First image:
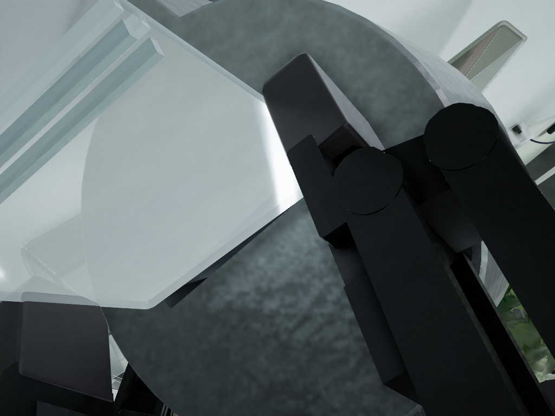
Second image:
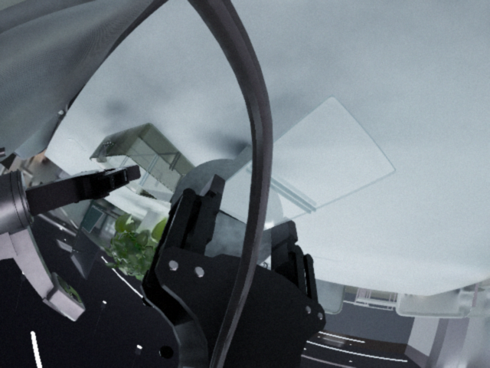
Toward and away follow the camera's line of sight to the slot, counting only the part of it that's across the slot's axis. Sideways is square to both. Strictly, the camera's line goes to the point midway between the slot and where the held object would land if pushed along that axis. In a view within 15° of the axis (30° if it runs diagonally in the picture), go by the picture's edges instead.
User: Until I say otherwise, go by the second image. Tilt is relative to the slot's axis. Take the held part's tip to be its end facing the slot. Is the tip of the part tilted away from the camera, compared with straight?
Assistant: No
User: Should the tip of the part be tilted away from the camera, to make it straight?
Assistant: Yes
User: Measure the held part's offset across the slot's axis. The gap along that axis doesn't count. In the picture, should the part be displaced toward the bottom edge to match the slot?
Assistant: No
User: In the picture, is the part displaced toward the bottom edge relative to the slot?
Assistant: Yes
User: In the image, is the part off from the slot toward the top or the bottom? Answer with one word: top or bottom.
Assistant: bottom
